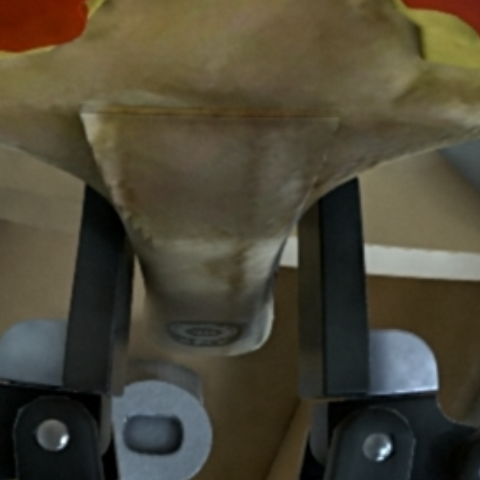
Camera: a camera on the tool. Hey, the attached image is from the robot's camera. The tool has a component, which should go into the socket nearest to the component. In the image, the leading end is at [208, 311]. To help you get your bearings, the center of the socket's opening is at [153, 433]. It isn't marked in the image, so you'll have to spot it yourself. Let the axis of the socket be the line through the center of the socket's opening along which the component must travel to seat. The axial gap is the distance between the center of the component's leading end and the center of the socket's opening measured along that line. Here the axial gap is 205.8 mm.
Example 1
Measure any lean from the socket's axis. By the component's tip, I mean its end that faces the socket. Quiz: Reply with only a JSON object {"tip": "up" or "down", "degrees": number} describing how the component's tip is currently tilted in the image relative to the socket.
{"tip": "up", "degrees": 6}
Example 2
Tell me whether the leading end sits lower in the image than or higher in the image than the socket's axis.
Higher
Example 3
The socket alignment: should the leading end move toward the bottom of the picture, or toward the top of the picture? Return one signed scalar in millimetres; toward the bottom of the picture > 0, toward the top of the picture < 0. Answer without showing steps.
6.8
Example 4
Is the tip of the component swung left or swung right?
It's swung right.
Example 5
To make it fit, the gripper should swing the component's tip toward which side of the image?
Left
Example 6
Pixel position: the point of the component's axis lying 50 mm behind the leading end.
[215, 248]
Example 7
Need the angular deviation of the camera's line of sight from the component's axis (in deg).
14 deg
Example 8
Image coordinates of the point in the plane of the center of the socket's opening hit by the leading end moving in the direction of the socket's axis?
[158, 422]
